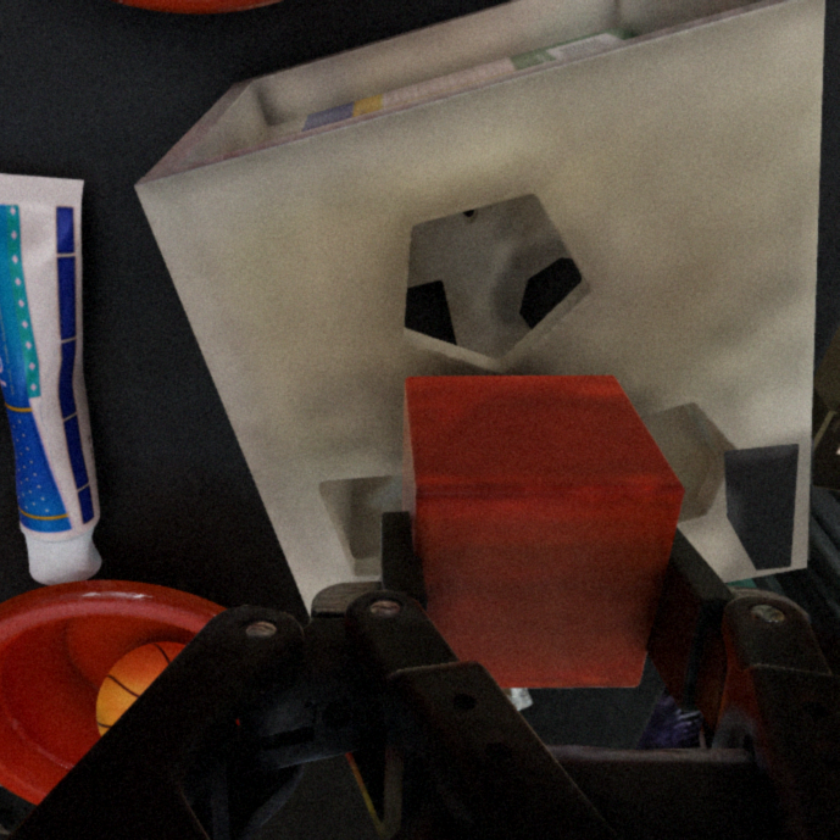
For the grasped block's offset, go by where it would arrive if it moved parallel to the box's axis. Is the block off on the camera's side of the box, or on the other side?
the other side

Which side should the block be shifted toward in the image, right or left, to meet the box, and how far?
Right, 7 mm

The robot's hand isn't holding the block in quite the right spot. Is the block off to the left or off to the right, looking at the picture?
It's off to the left.

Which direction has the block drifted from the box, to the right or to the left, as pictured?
It has drifted to the left.

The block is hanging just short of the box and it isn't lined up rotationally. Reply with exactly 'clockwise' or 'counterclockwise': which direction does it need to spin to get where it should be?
counterclockwise
